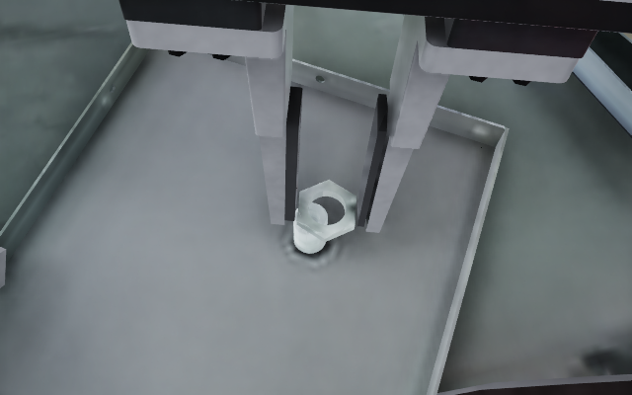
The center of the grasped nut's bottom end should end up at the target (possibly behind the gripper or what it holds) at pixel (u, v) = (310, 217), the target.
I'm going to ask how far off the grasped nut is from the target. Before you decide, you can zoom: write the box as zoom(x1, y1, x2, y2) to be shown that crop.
zoom(280, 160, 400, 280)
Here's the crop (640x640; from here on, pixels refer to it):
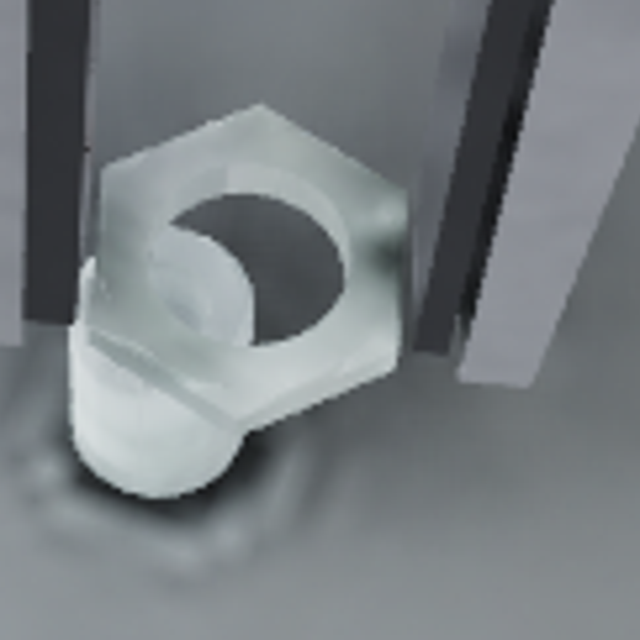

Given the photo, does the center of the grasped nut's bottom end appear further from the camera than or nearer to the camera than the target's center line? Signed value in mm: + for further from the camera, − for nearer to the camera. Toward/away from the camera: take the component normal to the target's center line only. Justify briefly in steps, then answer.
Bottom at [246, 281], target at [162, 303]
Gap along the axis ≈ 9.4 mm
Pushed straight on, it lands at [239, 350]
Its miss has a component of 42.2 px nearer to the camera
Scale that way ≈ 15.14 px/mm
Offset = 42.2 / 15.14 = 2.8 mm
So: -2.8
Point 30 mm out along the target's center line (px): [172, 53]
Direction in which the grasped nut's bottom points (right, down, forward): [-0.03, 0.46, 0.89]
